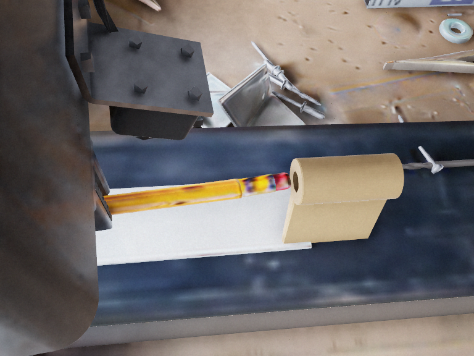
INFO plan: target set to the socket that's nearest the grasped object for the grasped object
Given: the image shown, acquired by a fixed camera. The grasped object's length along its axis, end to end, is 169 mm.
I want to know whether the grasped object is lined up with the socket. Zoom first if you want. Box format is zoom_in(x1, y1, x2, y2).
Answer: zoom_in(230, 140, 330, 240)
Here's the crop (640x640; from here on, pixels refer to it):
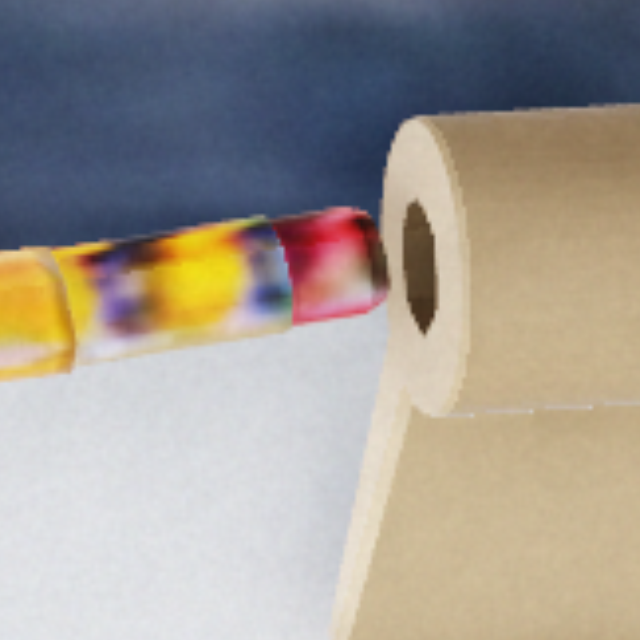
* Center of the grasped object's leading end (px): (377, 258)
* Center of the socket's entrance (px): (419, 267)
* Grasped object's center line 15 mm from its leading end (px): (168, 288)
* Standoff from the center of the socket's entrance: 3 mm
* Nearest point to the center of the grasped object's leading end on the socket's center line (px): (380, 269)
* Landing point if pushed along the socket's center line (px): (417, 256)
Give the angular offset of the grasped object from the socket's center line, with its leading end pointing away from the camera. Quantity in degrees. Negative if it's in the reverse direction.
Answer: 0
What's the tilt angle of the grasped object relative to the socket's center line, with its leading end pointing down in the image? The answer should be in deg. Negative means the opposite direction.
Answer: -5
